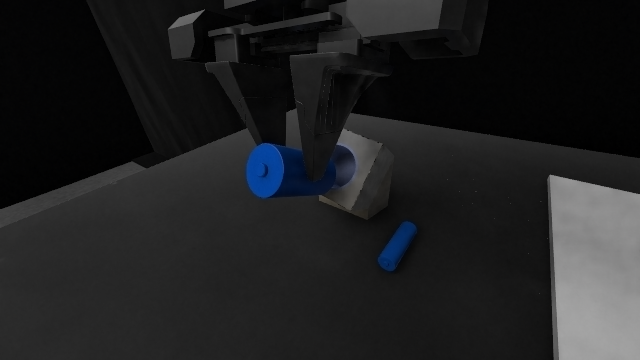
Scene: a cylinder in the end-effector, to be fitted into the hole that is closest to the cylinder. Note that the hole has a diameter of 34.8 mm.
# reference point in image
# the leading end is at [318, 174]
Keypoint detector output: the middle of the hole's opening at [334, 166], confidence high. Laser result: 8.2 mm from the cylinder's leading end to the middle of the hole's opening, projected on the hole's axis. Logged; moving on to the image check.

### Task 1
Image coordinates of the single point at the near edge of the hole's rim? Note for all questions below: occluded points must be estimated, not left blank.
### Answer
[355, 171]

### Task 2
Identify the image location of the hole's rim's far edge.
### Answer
[316, 161]

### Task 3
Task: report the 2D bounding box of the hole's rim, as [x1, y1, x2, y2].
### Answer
[315, 145, 355, 187]

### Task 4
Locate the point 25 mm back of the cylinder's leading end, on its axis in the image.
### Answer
[298, 173]

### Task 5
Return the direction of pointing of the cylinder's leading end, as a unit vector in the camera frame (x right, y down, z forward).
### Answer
[0.57, 0.02, 0.82]

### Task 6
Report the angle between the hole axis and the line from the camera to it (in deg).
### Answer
23

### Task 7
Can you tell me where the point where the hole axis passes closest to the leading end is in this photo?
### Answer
[331, 165]

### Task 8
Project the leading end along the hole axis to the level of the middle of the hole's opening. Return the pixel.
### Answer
[322, 175]

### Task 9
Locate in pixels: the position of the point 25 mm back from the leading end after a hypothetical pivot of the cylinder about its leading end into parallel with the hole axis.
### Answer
[303, 171]

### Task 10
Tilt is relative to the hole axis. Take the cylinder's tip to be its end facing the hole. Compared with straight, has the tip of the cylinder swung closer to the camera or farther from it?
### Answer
closer

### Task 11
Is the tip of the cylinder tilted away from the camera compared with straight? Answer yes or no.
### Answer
no

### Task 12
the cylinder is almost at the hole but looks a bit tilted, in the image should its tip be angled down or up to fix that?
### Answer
its tip should be angled down.

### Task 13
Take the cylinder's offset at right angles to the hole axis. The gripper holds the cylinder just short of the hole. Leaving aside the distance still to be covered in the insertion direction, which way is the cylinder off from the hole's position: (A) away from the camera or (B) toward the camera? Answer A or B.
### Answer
A

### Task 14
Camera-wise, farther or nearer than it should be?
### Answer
Farther

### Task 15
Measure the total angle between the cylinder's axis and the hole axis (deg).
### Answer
10
